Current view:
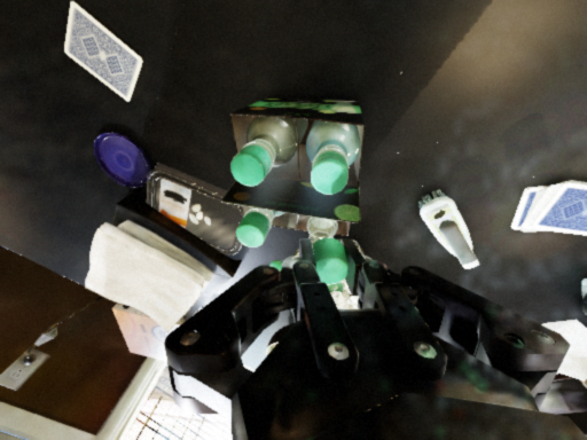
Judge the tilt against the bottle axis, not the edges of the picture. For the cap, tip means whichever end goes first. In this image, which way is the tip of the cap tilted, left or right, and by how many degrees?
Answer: Left, 9.6 degrees
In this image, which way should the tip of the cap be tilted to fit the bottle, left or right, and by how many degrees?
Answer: Right, 9.6 degrees
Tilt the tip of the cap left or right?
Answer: Right
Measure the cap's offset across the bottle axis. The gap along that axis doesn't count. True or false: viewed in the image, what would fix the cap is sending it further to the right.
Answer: False
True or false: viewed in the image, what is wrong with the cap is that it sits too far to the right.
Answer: True
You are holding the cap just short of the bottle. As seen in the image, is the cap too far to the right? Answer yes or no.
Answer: Yes
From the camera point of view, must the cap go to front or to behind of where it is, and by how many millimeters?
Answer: To behind, 8.4 mm
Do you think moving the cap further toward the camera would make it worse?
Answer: Yes
